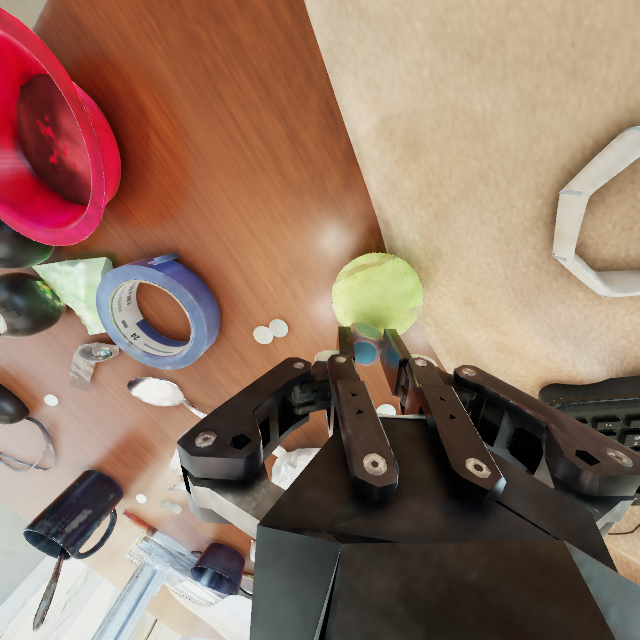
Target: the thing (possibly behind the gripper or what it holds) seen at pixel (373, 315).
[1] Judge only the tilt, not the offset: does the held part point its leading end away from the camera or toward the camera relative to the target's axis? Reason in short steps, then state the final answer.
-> Leading end at (361, 335)
10 mm back along its center line: (363, 342)
If it were straight, that would be at (360, 343)
The difference has a component of 0.8 px toward the camera
At about 1.42 px/mm, that's 0.8 / 1.42 = 0.6 mm
Its back end leans asin(0.6 / 10) = 3° that way, so its leading end points away from the camera
Answer: away
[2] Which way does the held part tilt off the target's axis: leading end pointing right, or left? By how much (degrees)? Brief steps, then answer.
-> Leading end at (361, 335)
10 mm back along its center line: (363, 342)
If it were straight, that would be at (360, 343)
The difference has a component of 3.2 px right
At about 1.67 px/mm, that's 3.2 / 1.67 = 1.9 mm
Its back end leans asin(1.9 / 10) = 11° that way, so its leading end points left
Answer: left, 11 degrees
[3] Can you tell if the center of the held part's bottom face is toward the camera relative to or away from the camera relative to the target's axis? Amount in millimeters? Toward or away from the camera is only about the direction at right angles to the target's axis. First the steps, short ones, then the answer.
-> Leading end at (361, 335), target at (373, 315)
Gap along the axis ≈ 5.6 mm
Pushed straight on, it lands at (362, 331)
Its miss has a component of 17.4 px away from the camera
Scale that way ≈ 1.39 px/mm
Offset = 17.4 / 1.39 = 12.5 mm
Answer: away, 12.5 mm
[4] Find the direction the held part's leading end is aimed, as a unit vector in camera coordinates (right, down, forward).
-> [0.03, -0.41, 0.91]
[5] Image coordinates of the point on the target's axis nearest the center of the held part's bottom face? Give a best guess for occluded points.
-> (373, 319)
